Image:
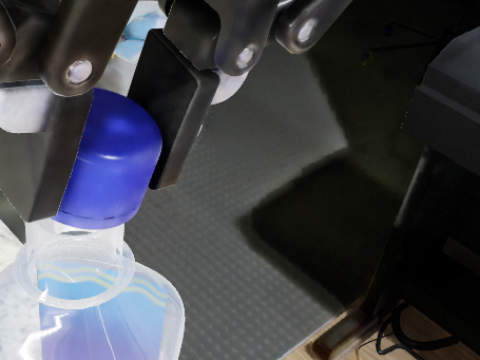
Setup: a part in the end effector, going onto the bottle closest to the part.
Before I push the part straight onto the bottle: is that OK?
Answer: Not yet. Tilt the part's upper end 12 degrees left and 4 degrees away from the camera, pivoting on its leading end. Move the part 1.8 mm left and 0.9 mm towards the camera. Then push it straight on.

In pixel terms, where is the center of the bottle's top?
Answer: (75,206)

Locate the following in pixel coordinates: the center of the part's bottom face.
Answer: (83,186)

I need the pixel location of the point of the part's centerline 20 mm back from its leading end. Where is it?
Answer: (102,126)

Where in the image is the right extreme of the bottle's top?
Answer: (125,206)

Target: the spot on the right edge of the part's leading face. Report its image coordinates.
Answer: (141,195)

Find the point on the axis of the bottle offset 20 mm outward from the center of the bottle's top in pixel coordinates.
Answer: (75,143)

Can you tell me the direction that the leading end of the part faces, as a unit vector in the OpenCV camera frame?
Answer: [-0.40, 0.70, 0.59]

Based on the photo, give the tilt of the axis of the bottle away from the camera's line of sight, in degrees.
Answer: 49 degrees

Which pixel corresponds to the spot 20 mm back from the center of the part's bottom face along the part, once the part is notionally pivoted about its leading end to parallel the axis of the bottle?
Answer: (83,120)

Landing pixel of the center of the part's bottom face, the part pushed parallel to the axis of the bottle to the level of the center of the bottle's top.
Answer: (82,204)
